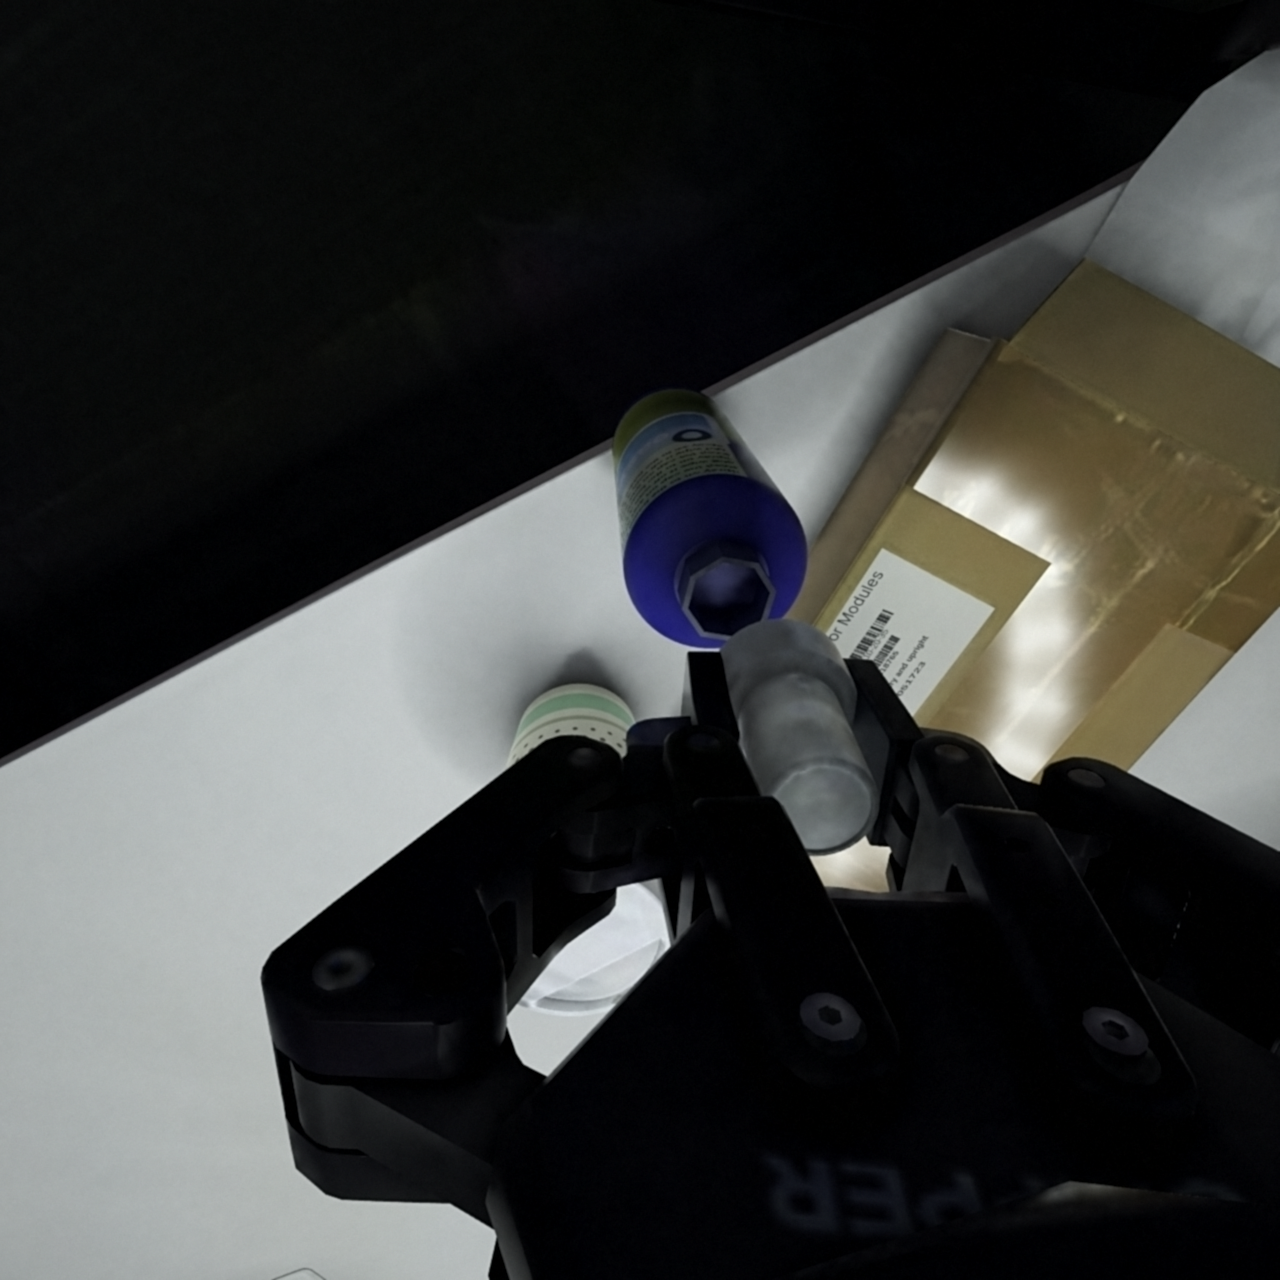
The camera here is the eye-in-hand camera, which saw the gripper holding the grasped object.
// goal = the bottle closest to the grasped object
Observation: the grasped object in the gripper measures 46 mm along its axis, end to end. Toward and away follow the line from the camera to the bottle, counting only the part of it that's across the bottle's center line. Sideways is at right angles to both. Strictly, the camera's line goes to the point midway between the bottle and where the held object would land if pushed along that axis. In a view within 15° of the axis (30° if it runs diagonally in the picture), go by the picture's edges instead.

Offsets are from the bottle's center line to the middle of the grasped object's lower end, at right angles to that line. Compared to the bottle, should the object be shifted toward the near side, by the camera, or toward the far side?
Toward the near side, 5 mm.
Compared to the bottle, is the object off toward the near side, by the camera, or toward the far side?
Toward the far side, 5 mm.
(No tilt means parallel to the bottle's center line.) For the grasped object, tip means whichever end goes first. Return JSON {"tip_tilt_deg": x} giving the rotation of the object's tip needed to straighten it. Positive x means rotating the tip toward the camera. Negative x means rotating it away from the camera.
{"tip_tilt_deg": 4}
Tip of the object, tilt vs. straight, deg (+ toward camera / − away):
-4°
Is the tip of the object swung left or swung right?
It's swung right.
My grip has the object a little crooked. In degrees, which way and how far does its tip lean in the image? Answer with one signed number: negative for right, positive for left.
-2°
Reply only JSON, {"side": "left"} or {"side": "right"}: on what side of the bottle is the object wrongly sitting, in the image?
{"side": "right"}
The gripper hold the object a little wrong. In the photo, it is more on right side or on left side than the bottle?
Right side
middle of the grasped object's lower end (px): (776, 680)
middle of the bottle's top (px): (729, 600)
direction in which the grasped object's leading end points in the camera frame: [-0.01, -0.41, 0.91]
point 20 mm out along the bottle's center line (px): (743, 637)
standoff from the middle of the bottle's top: 34 mm
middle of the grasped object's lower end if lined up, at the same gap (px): (754, 667)
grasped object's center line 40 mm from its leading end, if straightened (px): (826, 801)
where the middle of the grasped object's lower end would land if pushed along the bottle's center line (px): (747, 612)
